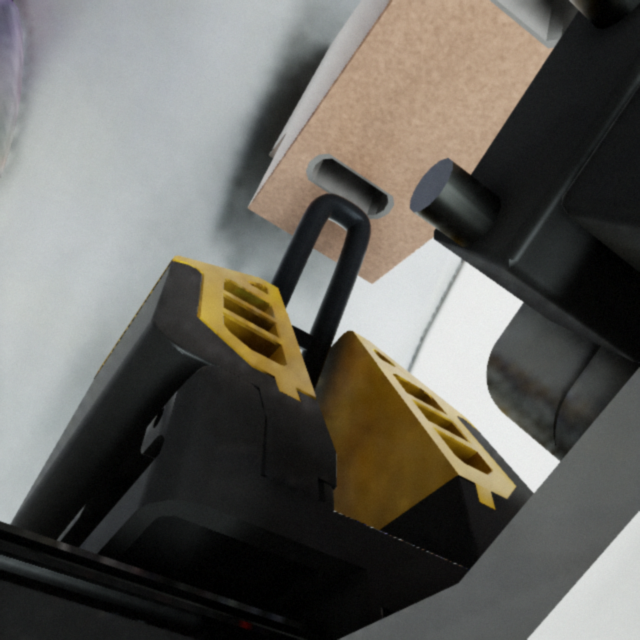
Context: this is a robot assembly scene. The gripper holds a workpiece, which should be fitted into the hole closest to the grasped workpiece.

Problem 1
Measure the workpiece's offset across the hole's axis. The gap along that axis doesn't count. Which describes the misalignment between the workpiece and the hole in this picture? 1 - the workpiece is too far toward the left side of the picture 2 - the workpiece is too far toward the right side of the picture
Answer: 2
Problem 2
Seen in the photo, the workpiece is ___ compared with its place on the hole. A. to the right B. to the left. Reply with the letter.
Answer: A
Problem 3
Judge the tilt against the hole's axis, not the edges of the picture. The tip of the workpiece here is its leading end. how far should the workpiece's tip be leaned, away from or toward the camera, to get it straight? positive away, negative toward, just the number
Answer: +13°
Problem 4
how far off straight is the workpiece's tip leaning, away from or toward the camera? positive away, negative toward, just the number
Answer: -13°
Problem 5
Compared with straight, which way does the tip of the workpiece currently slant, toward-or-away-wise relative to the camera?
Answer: Toward the camera
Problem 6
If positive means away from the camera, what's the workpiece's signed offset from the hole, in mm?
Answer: +1.8 mm
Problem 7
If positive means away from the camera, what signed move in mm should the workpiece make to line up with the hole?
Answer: -1.8 mm
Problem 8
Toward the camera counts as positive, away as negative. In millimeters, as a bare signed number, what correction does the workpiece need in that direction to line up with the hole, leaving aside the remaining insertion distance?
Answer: 1.8
